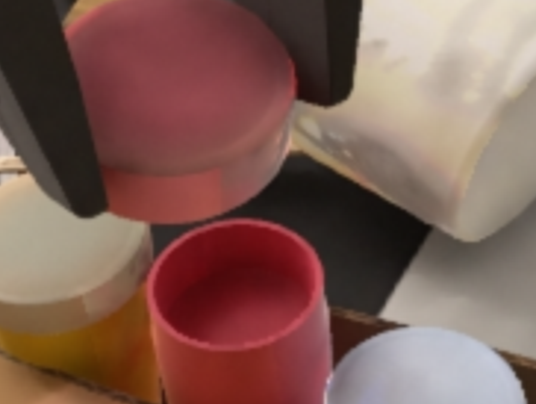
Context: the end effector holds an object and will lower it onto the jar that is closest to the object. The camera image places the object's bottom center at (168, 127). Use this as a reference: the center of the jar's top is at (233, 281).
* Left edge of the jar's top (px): (145, 296)
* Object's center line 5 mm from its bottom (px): (167, 99)
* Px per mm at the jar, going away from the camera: 5.2
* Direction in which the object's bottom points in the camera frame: [0.03, 0.54, 0.84]
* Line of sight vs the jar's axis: 43°
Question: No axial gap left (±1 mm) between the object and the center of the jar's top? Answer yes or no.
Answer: No
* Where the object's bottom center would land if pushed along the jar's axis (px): (196, 280)
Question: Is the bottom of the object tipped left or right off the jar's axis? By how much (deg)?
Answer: Left, 6°
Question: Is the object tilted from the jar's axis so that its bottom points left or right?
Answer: Left
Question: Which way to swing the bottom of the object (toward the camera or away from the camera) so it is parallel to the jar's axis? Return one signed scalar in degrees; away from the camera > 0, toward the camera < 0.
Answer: -10
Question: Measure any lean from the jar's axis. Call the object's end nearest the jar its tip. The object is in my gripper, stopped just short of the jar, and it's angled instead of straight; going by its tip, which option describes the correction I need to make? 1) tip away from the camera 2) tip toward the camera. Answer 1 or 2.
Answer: 2
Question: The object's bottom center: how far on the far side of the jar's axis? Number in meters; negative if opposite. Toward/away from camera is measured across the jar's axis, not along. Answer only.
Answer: 0.0014
